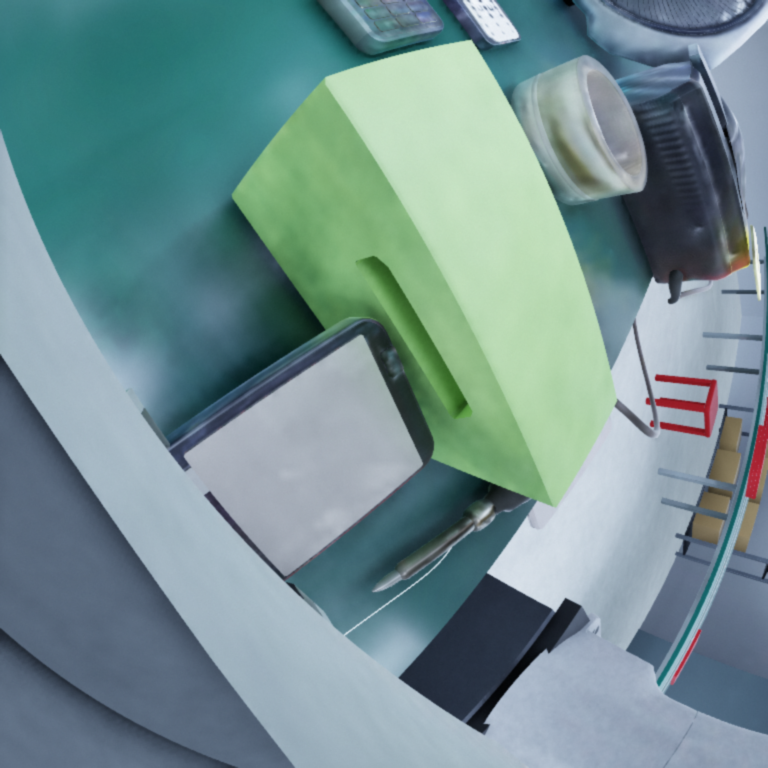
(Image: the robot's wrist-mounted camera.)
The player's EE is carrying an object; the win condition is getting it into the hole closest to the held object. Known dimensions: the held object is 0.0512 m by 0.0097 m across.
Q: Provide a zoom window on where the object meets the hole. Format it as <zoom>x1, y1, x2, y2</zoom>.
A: <zoom>150, 140, 620, 610</zoom>
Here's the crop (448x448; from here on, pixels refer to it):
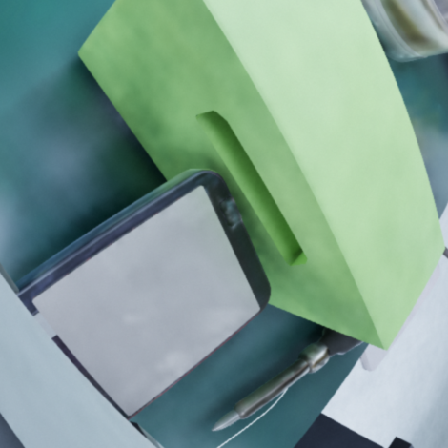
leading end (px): (244, 237)
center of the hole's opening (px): (259, 198)
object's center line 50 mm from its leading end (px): (102, 344)
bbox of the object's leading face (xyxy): [207, 168, 273, 292]
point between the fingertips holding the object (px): (53, 376)
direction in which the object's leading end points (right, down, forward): [0.74, -0.54, 0.39]
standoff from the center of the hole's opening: 4 mm
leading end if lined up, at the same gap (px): (248, 210)
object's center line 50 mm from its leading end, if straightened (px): (122, 364)
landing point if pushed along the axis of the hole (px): (254, 227)
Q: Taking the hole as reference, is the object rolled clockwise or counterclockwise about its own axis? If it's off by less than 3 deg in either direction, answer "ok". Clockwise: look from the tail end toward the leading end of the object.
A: ok
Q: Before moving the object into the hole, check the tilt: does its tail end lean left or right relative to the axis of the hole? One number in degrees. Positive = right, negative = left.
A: -8
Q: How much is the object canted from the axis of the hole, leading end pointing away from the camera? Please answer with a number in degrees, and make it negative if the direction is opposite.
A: +4
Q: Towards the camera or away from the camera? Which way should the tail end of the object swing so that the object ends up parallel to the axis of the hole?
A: away
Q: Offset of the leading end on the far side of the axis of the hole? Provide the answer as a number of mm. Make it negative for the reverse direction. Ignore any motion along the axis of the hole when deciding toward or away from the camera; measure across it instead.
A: +16
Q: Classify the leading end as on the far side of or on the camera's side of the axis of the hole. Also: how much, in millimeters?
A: far side, 16 mm
